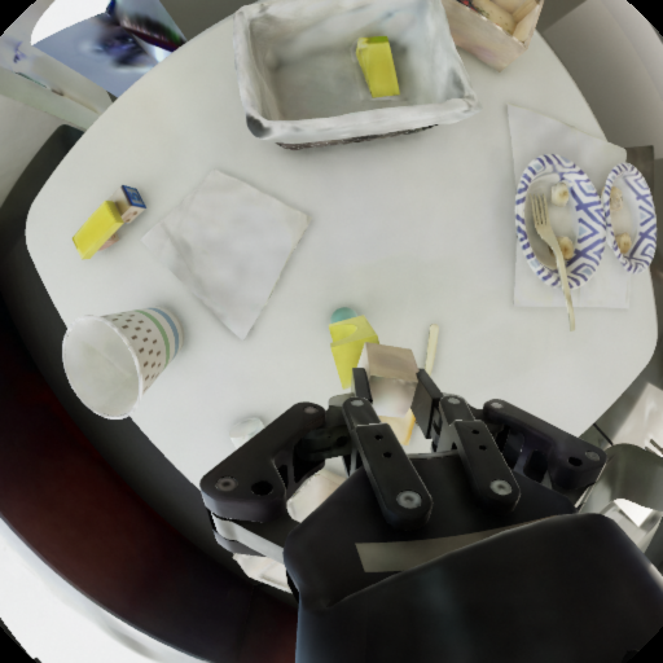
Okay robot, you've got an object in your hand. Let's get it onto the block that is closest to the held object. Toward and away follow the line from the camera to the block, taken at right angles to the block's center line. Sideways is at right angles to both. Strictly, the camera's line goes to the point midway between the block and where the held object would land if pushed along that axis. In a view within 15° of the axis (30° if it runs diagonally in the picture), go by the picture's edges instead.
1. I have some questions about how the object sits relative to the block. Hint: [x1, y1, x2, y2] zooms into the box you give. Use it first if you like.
[300, 270, 470, 440]
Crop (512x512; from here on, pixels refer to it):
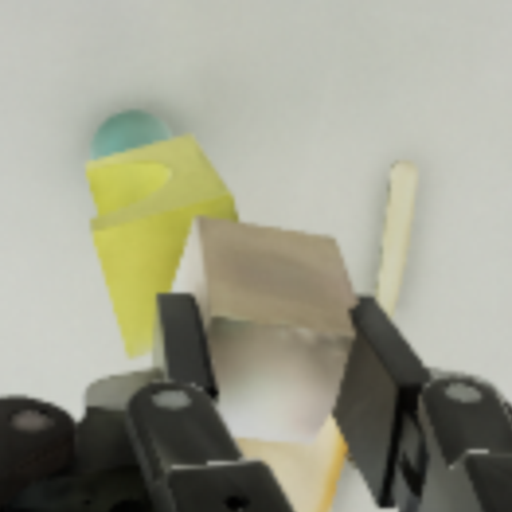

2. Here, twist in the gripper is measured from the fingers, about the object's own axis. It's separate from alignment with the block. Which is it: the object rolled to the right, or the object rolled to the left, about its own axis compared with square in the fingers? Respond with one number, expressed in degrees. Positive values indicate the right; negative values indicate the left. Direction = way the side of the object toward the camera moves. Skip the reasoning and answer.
10

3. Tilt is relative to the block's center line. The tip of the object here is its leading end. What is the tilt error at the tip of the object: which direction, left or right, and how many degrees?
Right, 9°

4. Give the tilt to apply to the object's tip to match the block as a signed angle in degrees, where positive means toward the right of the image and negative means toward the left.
-9°

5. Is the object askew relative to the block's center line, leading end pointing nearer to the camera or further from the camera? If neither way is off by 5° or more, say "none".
nearer

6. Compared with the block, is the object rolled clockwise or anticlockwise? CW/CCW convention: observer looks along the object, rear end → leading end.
clockwise

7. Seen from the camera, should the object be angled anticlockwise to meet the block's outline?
Yes
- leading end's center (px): [245, 282]
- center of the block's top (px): [179, 279]
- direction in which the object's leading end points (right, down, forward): [-0.01, -0.55, 0.83]
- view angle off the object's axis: 41°
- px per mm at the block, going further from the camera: 4.6
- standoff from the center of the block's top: 8.1 mm
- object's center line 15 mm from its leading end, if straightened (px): [261, 311]
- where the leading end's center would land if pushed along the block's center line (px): [238, 268]
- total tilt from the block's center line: 19°
